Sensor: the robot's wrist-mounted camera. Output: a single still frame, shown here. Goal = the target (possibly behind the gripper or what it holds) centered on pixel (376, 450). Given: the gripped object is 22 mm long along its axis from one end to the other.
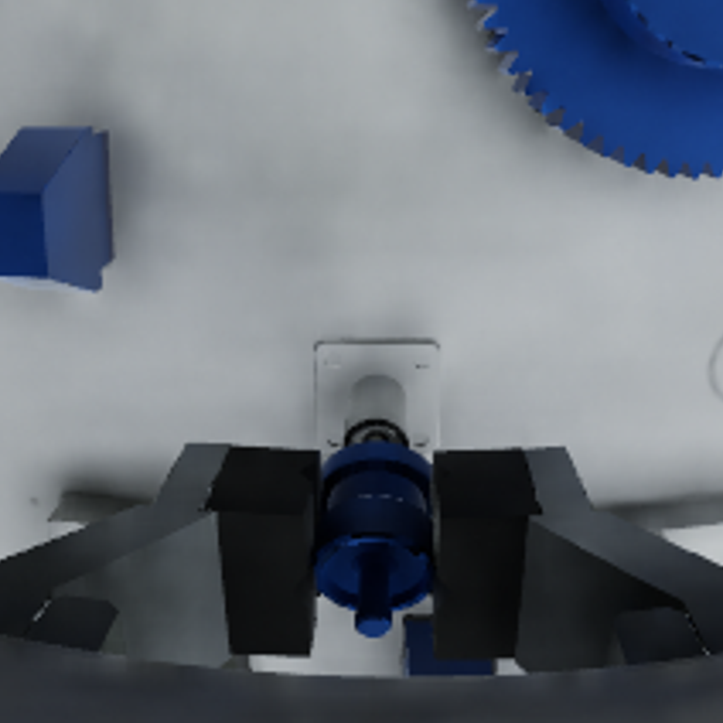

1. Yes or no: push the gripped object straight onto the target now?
No. Swing the gripped object's tail end 12 deg towards the camera, pivoting on its leading end. Move the gripped object 2 mm towards the camera. Then push it straight on.
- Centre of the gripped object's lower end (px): (377, 484)
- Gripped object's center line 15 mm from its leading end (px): (373, 576)
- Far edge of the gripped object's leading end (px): (375, 526)
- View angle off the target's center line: 27 deg
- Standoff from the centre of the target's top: 6 mm
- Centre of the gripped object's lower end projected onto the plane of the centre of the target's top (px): (377, 461)
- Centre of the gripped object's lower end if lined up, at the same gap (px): (375, 472)
